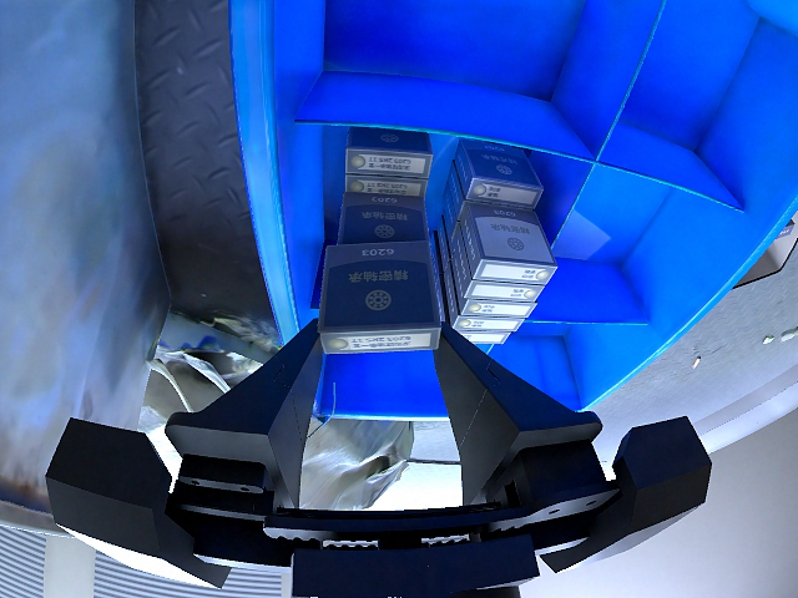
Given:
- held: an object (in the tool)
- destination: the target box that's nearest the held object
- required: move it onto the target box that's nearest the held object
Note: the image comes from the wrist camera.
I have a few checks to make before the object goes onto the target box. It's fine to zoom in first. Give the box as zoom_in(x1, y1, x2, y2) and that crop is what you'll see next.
zoom_in(290, 100, 560, 370)
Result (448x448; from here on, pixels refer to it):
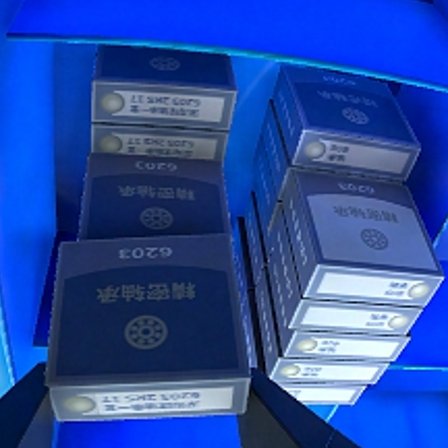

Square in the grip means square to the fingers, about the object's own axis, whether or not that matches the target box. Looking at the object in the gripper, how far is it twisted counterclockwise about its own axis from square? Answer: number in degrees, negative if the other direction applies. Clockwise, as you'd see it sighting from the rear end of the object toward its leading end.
7

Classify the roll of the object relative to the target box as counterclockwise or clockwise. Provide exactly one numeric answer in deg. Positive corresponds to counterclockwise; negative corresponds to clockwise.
8

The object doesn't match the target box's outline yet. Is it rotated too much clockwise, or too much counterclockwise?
It's rotated too much counterclockwise.

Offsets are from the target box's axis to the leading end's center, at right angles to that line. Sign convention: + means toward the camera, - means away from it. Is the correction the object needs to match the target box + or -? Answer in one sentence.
The correction is +.

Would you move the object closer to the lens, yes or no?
Yes

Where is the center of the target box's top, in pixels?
(159, 141)

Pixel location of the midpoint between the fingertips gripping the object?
(155, 375)

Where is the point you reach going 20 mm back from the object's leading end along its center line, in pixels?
(147, 314)

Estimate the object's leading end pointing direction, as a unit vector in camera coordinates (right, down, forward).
[-0.05, -0.79, 0.61]

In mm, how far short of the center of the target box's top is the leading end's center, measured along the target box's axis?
51.5 mm

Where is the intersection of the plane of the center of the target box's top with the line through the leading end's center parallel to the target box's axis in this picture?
(146, 146)

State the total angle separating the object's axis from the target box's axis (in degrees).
1
